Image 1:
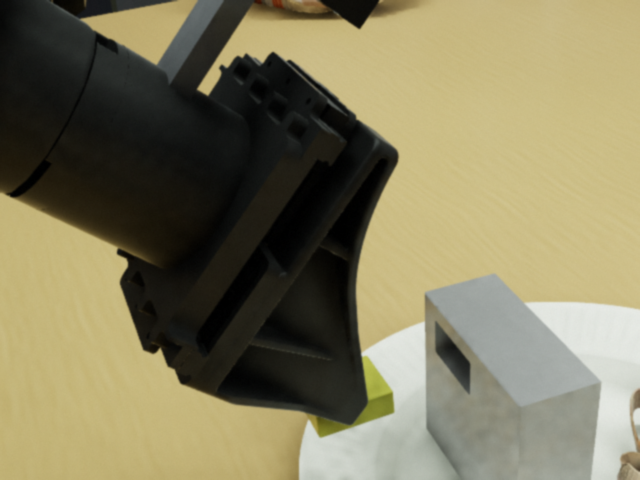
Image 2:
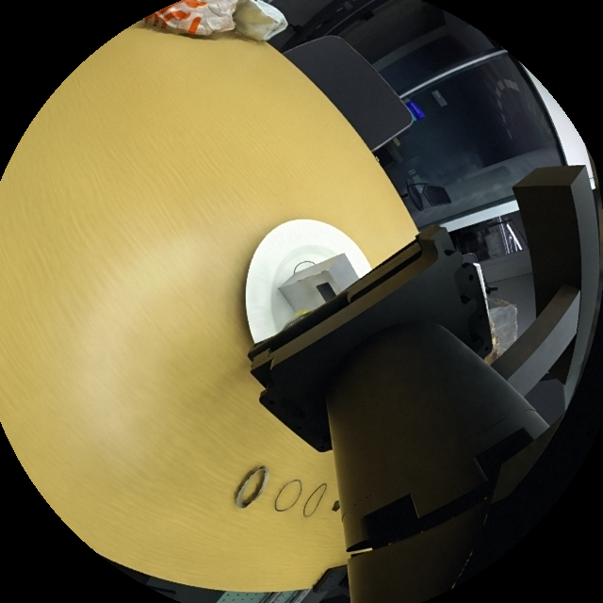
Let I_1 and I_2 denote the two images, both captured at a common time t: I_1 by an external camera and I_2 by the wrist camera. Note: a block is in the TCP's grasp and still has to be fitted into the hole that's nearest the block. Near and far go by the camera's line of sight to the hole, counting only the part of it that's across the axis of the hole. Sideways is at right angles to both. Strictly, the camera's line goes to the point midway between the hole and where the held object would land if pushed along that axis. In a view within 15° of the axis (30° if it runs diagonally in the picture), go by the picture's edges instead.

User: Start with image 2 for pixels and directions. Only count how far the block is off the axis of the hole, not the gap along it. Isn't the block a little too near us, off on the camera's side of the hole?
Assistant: No
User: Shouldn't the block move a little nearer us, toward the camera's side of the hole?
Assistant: Yes
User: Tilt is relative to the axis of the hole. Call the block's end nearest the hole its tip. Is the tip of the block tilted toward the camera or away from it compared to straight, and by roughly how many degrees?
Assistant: Toward the camera, 2.1°
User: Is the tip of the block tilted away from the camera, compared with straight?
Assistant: No
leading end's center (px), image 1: (381, 383)
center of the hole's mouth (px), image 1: (452, 357)
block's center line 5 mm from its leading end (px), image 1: (369, 387)
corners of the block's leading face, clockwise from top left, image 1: (367, 354), (393, 390), (395, 413), (369, 376)
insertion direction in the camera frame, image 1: [0.94, -0.23, 0.26]
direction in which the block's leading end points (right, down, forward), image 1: [0.93, -0.26, 0.25]
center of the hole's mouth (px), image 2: (330, 297)
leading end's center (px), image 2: (311, 321)
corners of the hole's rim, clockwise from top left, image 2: (315, 285), (328, 281), (345, 309), (332, 312)
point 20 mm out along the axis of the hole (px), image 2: (319, 311)
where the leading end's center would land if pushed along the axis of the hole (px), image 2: (329, 299)
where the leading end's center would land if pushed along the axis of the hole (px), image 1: (453, 362)
